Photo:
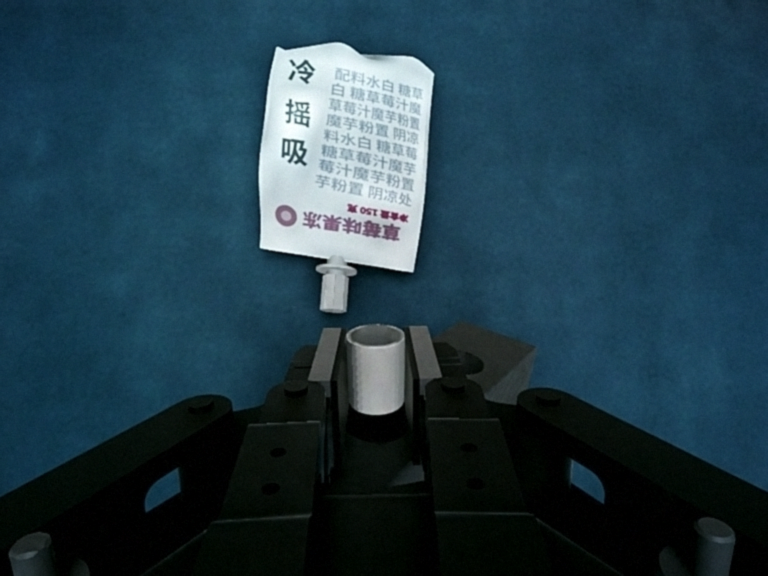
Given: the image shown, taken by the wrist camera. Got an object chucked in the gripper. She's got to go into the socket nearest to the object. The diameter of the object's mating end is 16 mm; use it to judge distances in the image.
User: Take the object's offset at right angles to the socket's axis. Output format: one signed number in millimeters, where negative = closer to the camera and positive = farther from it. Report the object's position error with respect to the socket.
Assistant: 1.6
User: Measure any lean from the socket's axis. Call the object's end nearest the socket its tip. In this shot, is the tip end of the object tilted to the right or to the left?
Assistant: It's tilted to the right.
